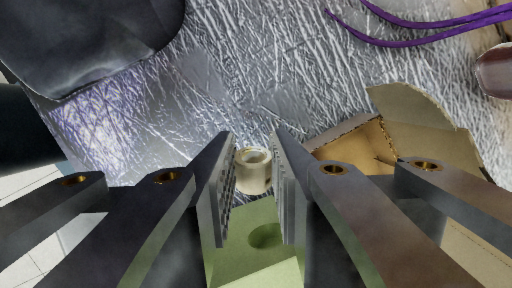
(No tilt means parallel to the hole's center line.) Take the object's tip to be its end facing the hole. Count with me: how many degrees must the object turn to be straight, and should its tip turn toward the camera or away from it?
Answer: 22 degrees, toward the camera.
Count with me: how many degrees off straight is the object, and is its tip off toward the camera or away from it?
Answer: 22 degrees, away from the camera.
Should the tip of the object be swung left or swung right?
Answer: It should be swung right.
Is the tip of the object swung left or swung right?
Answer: It's swung left.
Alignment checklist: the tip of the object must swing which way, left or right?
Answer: right
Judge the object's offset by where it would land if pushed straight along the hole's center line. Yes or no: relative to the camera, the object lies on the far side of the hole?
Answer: No
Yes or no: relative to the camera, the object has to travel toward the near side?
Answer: No
